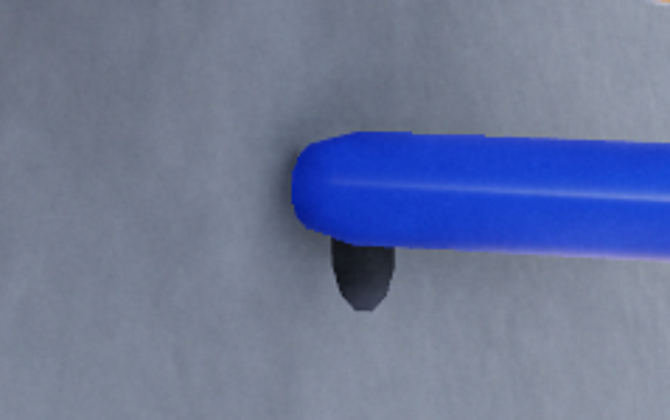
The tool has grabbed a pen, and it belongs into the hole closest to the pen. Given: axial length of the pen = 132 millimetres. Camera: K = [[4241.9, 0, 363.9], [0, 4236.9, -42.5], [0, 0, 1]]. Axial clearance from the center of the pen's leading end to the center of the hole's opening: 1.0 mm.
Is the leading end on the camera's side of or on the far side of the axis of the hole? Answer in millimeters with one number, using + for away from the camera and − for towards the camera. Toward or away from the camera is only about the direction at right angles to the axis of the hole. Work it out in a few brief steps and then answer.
Leading end at (314, 186), hole at (363, 249)
Gap along the axis ≈ 1.0 mm
Pushed straight in, it lands at (301, 186)
Its miss has a component of 59.7 px towards the camera
Scale that way ≈ 7.42 px/mm
Offset = 59.7 / 7.42 = 8.0 mm
=> -8.0
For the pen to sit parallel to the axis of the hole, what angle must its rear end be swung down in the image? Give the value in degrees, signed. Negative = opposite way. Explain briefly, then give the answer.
Leading end at (314, 186)
20 mm back along its center line: (571, 198)
If it were straight, that would be at (573, 176)
The difference has a component of 21.5 px down in the image
At about 15.16 px/mm, that's 21.5 / 15.16 = 1.4 mm
Its rear end leans asin(1.4 / 20) = 4° that way, so its leading end points up in the image
=> -4
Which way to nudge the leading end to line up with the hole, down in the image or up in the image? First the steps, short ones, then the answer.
Leading end at (314, 186), hole at (363, 249)
Gap along the axis ≈ 1.0 mm
Pushed straight in, it lands at (301, 186)
Its miss has a component of 65.3 px up in the image
Scale that way ≈ 14.44 px/mm
Offset = 65.3 / 14.44 = 4.5 mm
=> down
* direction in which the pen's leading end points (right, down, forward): [-0.86, -0.01, 0.52]
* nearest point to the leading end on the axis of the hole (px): (375, 249)
